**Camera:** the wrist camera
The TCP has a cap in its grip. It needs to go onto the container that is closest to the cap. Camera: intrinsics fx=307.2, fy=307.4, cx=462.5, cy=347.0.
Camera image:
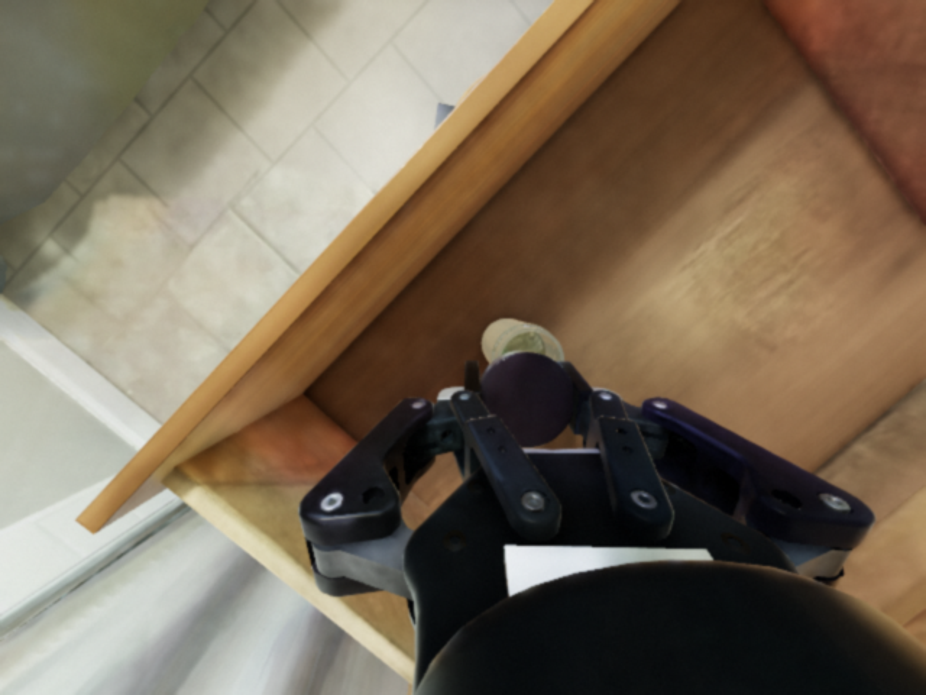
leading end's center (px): [521, 395]
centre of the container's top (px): [530, 362]
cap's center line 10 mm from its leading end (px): [526, 399]
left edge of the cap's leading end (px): [477, 395]
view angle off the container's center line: 17 degrees
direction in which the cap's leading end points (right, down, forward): [0.01, -0.05, 1.00]
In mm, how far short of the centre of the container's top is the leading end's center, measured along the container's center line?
Hard to tell from this far: about 22 to 41 mm. A closer look would help.
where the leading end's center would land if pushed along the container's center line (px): [513, 382]
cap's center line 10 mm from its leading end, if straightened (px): [526, 401]
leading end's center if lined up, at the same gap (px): [542, 371]
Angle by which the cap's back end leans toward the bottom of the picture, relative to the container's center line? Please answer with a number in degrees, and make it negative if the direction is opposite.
-5
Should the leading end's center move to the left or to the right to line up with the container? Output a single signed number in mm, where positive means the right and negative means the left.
10
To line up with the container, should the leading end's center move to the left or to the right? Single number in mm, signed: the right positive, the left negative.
10
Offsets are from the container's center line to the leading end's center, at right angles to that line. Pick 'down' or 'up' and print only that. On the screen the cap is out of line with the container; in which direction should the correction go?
up
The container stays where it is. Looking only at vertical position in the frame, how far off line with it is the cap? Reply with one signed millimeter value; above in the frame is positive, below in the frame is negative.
-12 mm
